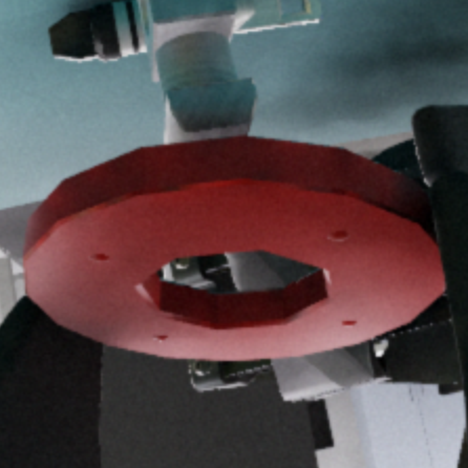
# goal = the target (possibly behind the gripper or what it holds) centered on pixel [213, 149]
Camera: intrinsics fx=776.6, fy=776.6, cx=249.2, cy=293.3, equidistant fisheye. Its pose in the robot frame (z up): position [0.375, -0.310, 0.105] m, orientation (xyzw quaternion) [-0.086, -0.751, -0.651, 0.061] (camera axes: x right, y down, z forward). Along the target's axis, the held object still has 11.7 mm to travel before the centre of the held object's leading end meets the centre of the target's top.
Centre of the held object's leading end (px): [235, 252]
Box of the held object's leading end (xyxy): [28, 130, 443, 326]
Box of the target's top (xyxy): [174, 121, 257, 174]
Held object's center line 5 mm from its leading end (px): [236, 296]
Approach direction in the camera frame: [-0.20, -0.97, 0.14]
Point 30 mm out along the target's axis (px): [271, 425]
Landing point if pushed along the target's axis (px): [214, 148]
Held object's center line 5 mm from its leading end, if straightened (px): [245, 298]
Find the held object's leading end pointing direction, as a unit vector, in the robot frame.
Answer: [-0.16, 0.26, -0.95]
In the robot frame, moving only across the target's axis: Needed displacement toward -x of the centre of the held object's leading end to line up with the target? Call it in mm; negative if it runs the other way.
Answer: -0.1
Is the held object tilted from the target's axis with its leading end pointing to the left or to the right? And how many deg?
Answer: 10 degrees right
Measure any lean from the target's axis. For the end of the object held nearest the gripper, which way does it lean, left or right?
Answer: left
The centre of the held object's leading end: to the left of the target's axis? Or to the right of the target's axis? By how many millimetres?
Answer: 0.1 mm right
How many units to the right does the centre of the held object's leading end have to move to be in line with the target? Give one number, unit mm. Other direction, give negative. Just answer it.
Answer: -0.1
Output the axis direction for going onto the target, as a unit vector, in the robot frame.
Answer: [0.00, 0.00, -1.00]
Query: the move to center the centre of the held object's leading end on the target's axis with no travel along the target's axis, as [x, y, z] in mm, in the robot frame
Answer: [0.1, 0.3, 0.0]
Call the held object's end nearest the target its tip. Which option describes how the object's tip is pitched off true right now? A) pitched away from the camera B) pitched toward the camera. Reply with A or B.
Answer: A
